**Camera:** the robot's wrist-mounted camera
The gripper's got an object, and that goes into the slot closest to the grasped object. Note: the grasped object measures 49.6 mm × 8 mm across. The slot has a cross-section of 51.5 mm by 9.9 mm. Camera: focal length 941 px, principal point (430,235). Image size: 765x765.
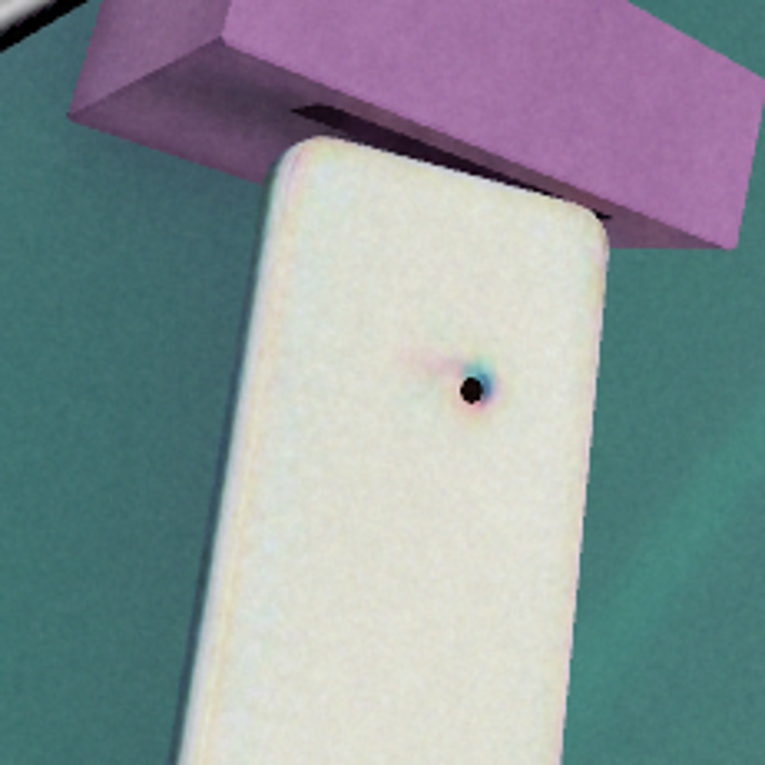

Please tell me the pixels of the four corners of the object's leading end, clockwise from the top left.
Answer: (286,139), (310,126), (605,208), (571,215)

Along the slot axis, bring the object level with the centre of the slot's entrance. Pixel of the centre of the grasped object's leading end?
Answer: (460,155)

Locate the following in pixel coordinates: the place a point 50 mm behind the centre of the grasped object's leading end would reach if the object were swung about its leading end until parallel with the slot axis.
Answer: (364,554)

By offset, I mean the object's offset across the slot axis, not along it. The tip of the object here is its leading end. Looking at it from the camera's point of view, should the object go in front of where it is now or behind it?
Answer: behind

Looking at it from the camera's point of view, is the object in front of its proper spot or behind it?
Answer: front

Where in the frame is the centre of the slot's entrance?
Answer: (465,169)

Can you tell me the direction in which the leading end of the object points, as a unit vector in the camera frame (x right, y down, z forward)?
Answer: [0.13, -0.97, 0.18]

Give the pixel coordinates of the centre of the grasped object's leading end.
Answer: (455,175)

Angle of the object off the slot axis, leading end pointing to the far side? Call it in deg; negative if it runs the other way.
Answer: 2

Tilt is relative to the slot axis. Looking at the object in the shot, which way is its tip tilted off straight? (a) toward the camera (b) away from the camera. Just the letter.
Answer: b

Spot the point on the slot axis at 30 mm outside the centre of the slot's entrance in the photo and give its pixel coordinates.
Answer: (415,377)

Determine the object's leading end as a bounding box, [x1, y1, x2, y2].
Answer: [286, 126, 605, 215]

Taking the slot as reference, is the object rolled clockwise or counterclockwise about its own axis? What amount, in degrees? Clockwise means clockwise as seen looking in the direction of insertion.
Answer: counterclockwise, 4°

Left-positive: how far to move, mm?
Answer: -1 mm

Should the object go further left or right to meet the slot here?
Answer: right

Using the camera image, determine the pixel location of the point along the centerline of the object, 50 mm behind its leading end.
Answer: (405,565)

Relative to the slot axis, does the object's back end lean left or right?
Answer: right

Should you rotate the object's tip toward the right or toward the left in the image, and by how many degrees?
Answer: Toward the right, 6°

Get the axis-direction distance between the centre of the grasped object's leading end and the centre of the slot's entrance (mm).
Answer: 3 mm
